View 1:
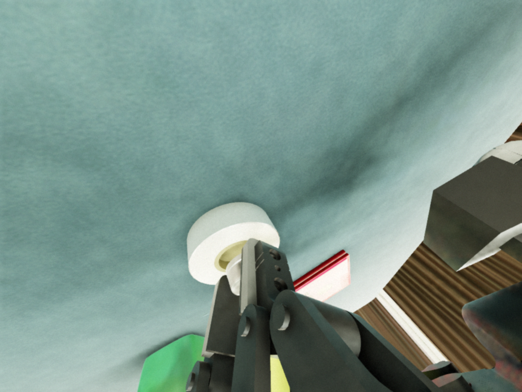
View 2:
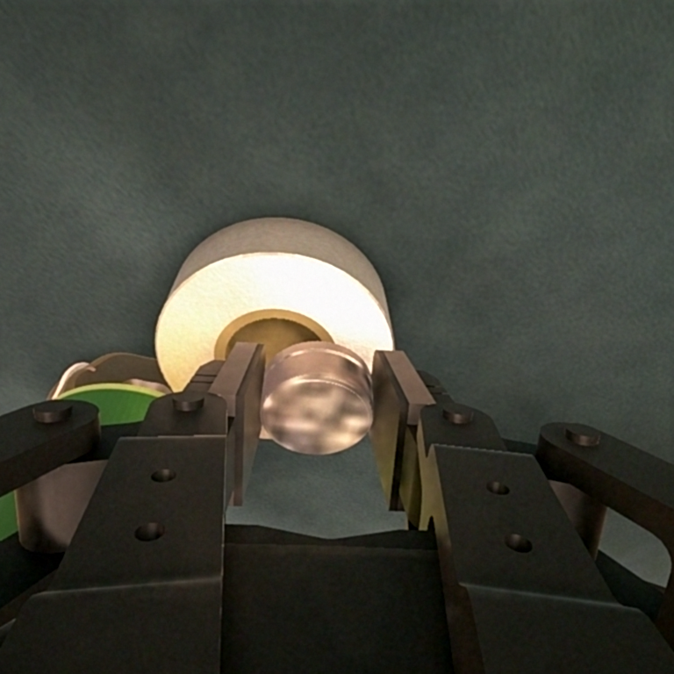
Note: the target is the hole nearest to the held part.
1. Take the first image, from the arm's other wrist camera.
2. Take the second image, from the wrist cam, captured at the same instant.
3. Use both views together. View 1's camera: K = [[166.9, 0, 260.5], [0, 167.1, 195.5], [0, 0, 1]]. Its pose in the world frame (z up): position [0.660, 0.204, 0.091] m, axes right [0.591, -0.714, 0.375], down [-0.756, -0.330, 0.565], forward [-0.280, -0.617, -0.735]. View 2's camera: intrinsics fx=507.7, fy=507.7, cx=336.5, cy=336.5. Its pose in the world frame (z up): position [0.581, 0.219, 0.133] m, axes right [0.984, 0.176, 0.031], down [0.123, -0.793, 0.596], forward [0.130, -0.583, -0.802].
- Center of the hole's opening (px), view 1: (238, 257)
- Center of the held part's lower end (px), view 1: (248, 263)
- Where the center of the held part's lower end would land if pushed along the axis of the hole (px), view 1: (241, 246)
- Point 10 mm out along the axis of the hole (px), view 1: (243, 269)
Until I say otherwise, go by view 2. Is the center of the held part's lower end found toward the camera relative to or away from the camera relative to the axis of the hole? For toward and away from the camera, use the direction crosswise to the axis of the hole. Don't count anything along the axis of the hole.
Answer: Toward
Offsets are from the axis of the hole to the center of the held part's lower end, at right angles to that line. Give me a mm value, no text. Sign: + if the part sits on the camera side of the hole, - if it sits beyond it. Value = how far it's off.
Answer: 4.2
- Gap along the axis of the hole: 14.0 mm
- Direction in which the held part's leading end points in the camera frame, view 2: [-0.02, -0.60, 0.80]
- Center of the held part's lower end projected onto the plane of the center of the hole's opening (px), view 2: (317, 350)
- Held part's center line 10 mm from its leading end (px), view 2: (317, 412)
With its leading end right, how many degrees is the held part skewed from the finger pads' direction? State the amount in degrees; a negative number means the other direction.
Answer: 0
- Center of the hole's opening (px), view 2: (276, 360)
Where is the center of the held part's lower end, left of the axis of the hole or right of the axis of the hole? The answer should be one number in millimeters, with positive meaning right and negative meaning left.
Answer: +11.2
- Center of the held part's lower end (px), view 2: (317, 384)
